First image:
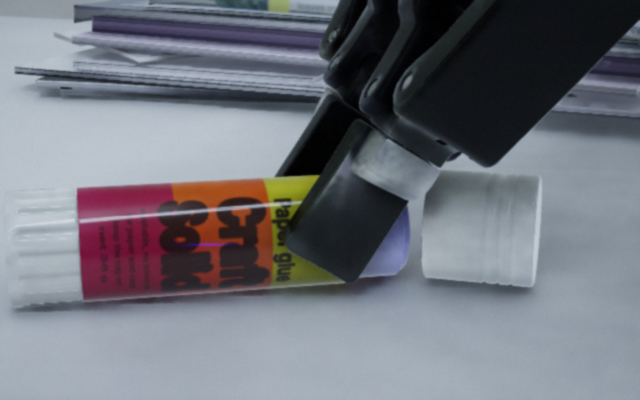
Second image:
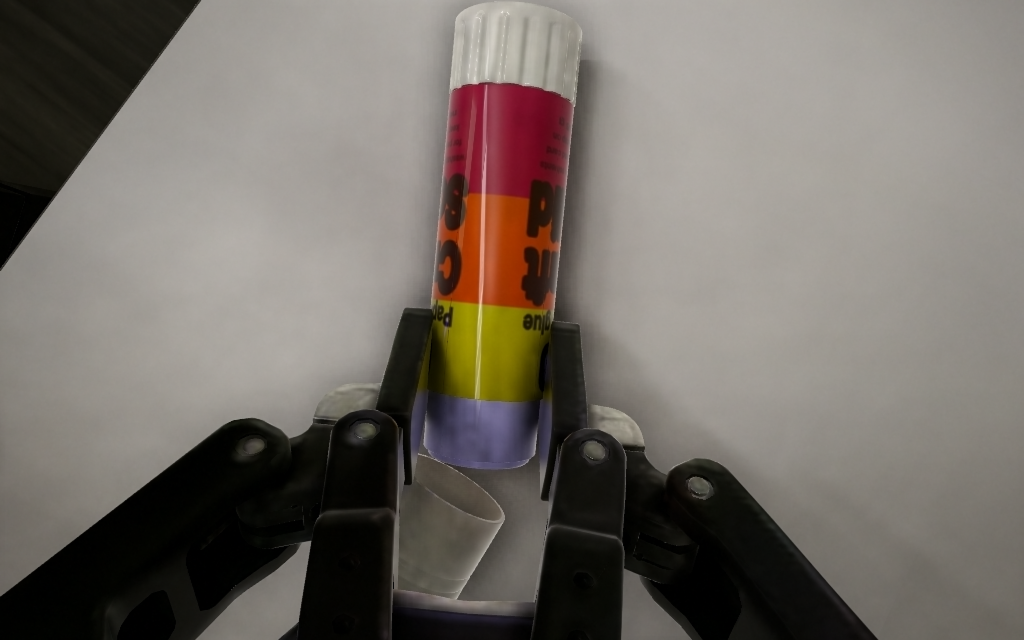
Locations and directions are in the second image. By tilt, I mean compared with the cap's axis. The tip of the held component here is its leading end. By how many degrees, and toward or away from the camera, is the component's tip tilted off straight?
3 degrees, away from the camera.
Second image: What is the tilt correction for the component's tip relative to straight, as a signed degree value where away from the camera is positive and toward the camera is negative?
-3°
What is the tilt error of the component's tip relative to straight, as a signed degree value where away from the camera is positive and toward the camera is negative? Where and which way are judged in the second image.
+3°
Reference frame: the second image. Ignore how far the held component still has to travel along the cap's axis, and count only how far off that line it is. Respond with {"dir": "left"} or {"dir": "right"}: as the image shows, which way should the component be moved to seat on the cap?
{"dir": "left"}
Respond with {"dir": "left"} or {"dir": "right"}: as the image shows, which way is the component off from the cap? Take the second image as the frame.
{"dir": "right"}
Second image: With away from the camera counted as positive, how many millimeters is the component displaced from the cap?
1.7 mm
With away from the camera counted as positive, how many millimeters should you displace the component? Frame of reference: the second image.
-1.7 mm
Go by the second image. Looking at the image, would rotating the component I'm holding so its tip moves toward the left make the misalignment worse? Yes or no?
No
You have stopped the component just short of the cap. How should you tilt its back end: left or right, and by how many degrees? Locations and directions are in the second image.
Right, 26°
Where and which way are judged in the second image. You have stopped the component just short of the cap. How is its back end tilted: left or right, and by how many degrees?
Left, 26°
